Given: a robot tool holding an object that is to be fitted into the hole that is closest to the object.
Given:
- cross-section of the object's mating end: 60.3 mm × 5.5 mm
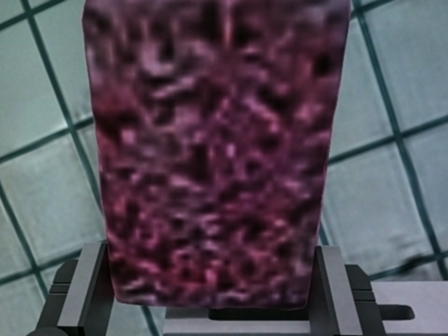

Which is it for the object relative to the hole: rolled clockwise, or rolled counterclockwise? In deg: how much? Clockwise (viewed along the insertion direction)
Counterclockwise, 1 degree

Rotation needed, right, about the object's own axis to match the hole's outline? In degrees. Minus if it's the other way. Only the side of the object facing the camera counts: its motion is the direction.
-1

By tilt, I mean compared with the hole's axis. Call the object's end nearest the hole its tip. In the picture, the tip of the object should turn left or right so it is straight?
right

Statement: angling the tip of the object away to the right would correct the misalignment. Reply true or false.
true

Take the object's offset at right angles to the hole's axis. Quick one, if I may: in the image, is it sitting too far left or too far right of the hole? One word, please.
left

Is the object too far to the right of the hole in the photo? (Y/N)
N

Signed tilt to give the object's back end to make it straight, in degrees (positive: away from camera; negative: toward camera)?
-5°

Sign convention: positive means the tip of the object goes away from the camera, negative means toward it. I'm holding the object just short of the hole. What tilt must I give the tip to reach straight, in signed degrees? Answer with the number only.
5
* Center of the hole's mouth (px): x=307, y=312
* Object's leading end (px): x=210, y=305
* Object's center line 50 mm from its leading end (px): x=210, y=157
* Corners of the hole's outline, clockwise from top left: x=207, y=305, x=411, y=304, x=416, y=320, x=207, y=320
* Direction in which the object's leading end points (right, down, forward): [0.05, 0.83, 0.56]
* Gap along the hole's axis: 3 mm
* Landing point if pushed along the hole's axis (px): x=210, y=312
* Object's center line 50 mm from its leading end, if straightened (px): x=199, y=165
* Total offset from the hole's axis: 30 mm
